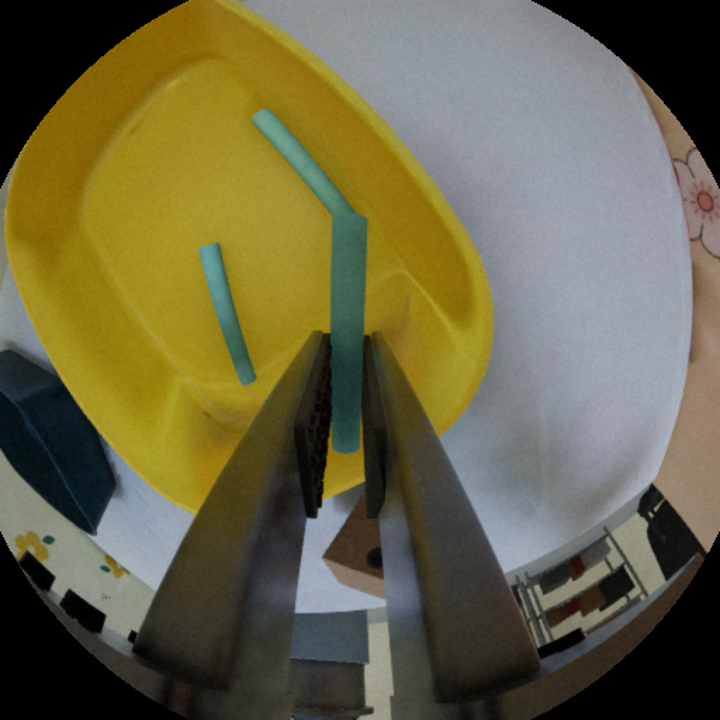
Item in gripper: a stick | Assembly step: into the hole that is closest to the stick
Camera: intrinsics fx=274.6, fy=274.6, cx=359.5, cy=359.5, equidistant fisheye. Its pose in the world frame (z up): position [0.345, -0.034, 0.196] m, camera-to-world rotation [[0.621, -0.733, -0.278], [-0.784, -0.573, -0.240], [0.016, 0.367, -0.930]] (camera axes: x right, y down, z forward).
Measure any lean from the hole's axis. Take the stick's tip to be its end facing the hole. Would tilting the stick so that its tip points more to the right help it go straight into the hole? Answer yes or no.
yes
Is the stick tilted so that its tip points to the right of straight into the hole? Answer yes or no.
no
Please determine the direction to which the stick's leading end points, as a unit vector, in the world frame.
[-0.79, -0.59, 0.19]
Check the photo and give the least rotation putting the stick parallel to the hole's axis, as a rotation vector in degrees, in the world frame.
[9, -7, 13]
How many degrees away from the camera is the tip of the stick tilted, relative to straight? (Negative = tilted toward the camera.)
-8.6°
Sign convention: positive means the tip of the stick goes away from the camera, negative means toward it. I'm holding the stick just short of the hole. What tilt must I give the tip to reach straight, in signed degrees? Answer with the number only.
8.6
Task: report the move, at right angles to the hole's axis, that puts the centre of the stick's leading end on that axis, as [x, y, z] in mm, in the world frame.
[0.0, 0.0, 4.8]
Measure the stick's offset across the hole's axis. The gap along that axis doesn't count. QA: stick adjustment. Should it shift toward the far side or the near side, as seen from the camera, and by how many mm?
Near side, 4.7 mm
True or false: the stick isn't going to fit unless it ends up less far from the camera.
True
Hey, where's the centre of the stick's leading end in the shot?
(345, 447)
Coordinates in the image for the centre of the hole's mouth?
(379, 557)
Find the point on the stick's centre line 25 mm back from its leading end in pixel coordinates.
(346, 375)
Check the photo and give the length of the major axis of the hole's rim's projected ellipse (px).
22
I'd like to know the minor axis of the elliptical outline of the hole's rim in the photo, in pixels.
18
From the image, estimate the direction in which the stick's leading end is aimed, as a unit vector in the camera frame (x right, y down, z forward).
[-0.02, 0.98, 0.18]
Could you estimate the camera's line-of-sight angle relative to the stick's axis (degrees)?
61.4
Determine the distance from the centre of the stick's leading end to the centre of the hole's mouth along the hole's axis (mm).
72.3
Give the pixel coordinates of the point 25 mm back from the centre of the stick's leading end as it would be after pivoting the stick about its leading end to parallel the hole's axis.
(327, 382)
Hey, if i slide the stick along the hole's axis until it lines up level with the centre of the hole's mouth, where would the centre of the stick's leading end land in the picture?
(378, 550)
